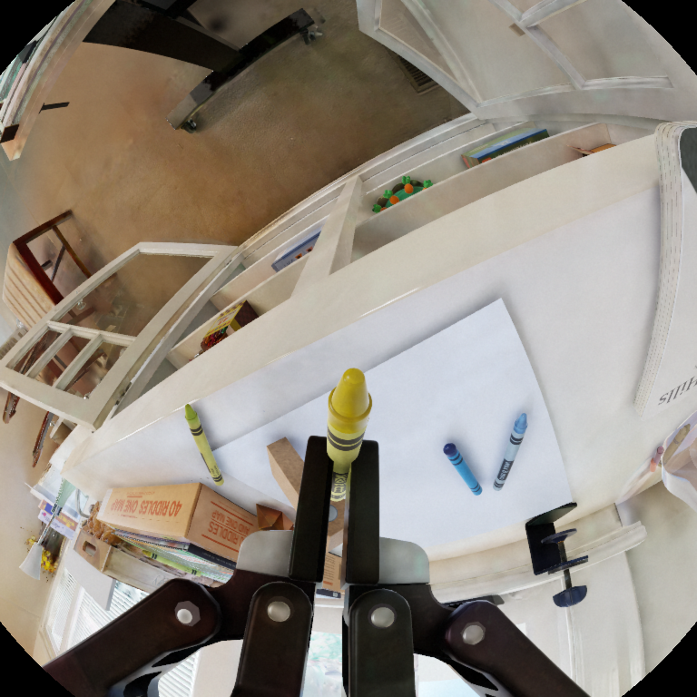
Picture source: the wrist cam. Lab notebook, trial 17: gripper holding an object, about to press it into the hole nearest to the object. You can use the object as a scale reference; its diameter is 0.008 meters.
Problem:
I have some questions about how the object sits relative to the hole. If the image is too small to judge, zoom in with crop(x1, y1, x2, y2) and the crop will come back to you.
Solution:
crop(280, 430, 400, 550)
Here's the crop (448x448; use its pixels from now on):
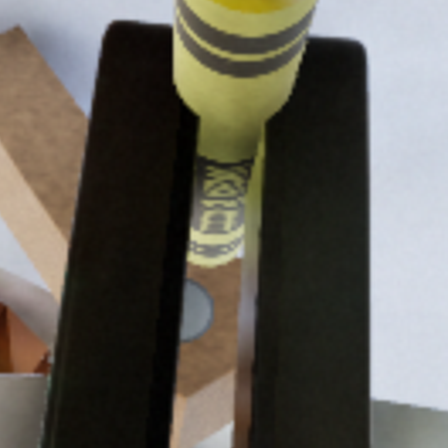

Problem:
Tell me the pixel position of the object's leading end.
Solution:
(208, 233)

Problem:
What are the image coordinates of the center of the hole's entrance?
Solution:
(177, 309)

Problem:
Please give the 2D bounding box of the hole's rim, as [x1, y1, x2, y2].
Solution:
[144, 280, 210, 339]

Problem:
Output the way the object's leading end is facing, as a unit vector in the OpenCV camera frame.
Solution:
[-0.07, 0.62, 0.78]

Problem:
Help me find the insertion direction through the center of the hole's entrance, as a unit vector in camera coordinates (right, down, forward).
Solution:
[-0.10, 0.77, 0.63]

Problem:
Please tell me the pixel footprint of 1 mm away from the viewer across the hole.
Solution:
6.8

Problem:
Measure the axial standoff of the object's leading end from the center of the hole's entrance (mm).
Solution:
27.7 mm

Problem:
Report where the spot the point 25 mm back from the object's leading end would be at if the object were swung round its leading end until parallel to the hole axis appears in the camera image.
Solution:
(226, 128)

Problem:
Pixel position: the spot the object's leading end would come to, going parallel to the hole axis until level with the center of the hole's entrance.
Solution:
(195, 313)

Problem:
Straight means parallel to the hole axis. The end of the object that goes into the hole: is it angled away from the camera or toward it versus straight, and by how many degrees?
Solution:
Away from the camera, 13°

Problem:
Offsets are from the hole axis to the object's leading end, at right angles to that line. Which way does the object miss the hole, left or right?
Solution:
right

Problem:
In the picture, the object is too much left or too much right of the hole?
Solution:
Too much right

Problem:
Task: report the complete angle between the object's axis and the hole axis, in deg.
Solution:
13°
